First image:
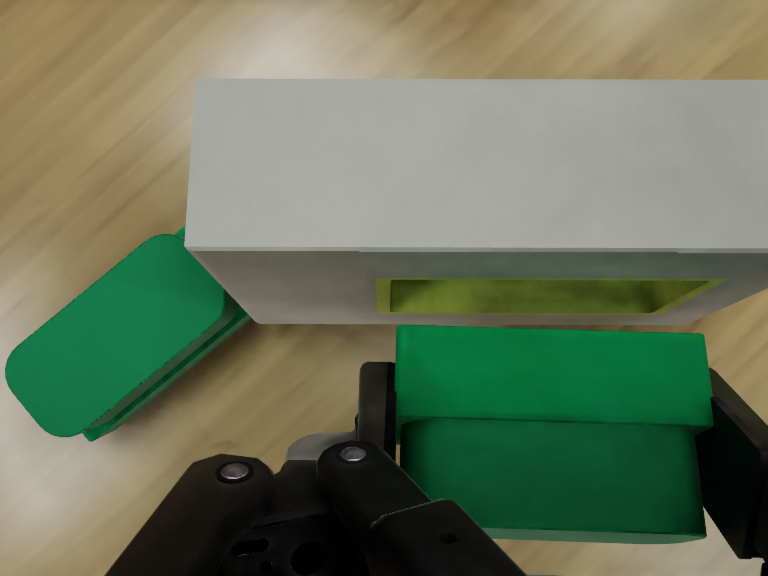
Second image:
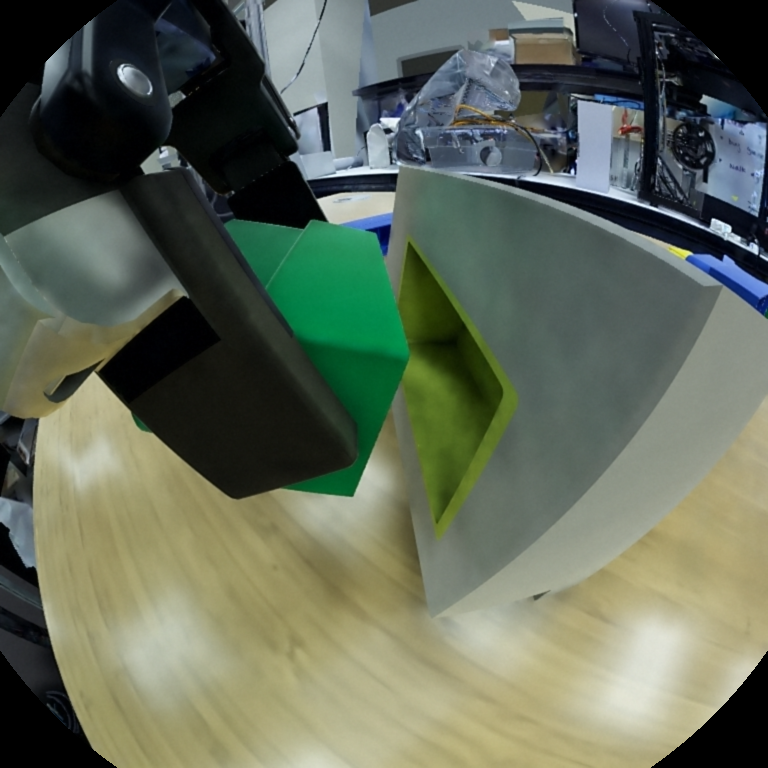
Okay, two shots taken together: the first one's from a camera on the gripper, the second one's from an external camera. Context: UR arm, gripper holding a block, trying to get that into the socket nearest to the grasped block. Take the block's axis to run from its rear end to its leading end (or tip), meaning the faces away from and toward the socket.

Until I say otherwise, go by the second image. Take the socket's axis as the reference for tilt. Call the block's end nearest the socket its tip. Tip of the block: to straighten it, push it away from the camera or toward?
Toward
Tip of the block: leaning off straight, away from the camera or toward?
Away
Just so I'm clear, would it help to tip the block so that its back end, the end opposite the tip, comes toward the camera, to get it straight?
No
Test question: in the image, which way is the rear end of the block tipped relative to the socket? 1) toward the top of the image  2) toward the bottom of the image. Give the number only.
1
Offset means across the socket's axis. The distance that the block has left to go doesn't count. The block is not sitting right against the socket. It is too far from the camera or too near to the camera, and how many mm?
Too near to the camera, by 1.6 mm.
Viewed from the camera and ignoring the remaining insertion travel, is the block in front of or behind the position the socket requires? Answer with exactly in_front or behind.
in_front
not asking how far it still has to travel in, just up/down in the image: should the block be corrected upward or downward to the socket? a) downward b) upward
a
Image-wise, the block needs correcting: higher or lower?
Lower
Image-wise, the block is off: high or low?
High
